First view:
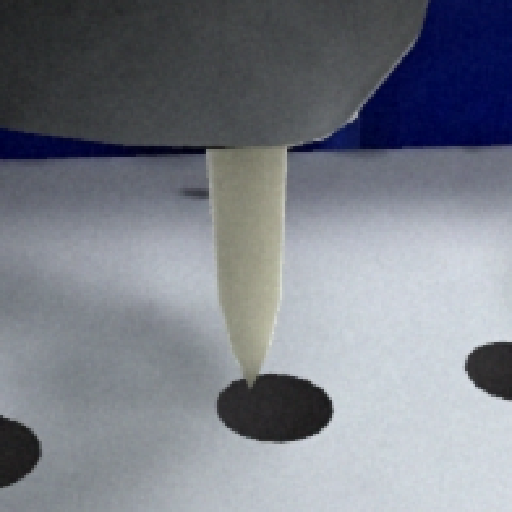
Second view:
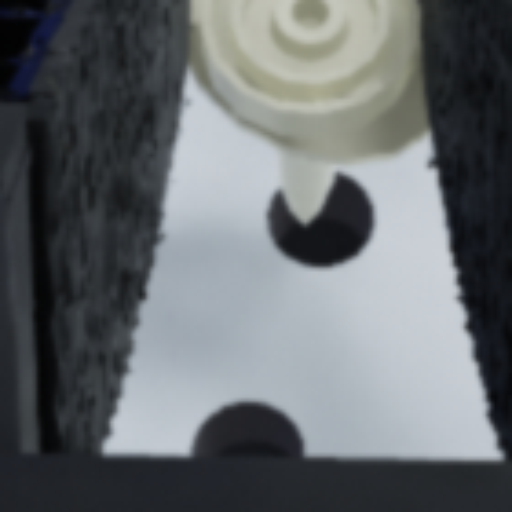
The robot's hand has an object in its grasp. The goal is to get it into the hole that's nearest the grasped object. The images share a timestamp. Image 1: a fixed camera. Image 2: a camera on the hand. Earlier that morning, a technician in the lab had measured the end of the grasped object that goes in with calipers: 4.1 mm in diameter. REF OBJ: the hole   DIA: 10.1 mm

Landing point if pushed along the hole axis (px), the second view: [304, 233]
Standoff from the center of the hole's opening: 1.7 mm
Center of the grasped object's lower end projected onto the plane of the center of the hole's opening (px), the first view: [251, 403]
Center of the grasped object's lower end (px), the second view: [304, 225]
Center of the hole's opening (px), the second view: [321, 218]
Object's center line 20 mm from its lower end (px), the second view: [307, 125]

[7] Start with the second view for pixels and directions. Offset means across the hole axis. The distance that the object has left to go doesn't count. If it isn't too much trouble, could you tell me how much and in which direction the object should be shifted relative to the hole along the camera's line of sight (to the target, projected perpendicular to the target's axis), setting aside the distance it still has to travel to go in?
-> 1.5 mm away from the camera

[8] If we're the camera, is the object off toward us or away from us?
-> toward us
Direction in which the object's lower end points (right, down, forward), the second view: [-0.02, 0.40, 0.92]
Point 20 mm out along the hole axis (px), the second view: [320, 119]

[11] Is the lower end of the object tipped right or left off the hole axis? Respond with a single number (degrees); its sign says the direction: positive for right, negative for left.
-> -1

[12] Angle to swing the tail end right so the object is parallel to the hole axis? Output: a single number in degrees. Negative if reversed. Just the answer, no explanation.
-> -1
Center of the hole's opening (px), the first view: [276, 407]

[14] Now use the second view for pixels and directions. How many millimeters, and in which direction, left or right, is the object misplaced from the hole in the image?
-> 1.6 mm, left
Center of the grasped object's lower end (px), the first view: [250, 389]
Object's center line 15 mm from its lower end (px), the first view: [248, 257]

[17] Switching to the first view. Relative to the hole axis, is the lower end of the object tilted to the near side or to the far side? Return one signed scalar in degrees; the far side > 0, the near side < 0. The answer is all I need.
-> 1
